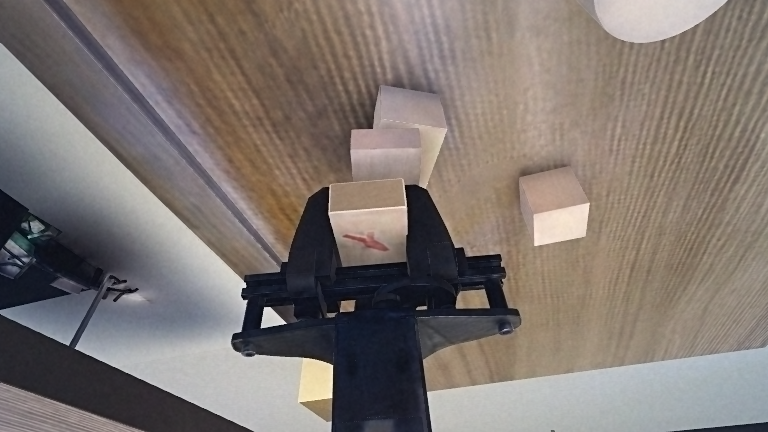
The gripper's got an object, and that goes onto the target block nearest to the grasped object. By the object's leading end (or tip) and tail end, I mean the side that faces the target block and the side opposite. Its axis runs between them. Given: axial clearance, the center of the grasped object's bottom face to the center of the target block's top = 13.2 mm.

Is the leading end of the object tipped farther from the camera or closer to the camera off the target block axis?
closer
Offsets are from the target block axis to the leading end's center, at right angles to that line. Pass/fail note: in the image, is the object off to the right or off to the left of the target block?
Off to the left
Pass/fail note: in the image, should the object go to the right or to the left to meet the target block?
To the right
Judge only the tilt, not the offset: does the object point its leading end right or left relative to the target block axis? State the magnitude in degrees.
2 degrees left
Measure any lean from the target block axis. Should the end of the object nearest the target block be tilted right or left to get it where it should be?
right
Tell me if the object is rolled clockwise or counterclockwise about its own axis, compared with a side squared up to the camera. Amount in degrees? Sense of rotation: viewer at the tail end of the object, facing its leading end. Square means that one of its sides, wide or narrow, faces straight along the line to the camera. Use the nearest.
3 degrees counterclockwise
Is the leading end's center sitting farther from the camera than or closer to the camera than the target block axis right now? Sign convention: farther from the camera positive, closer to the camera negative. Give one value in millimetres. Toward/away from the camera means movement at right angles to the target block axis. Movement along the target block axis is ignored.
2.8
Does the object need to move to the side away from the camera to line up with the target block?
No
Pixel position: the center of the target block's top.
(386, 201)
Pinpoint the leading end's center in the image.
(372, 227)
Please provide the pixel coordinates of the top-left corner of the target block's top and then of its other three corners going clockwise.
(349, 149), (422, 147), (415, 242), (358, 243)
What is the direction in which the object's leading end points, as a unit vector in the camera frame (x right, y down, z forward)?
[-0.06, -0.78, 0.62]
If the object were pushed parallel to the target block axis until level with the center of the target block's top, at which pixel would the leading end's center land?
(372, 206)
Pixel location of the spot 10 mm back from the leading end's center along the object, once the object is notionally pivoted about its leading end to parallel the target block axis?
(372, 245)
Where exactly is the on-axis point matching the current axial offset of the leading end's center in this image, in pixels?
(387, 222)
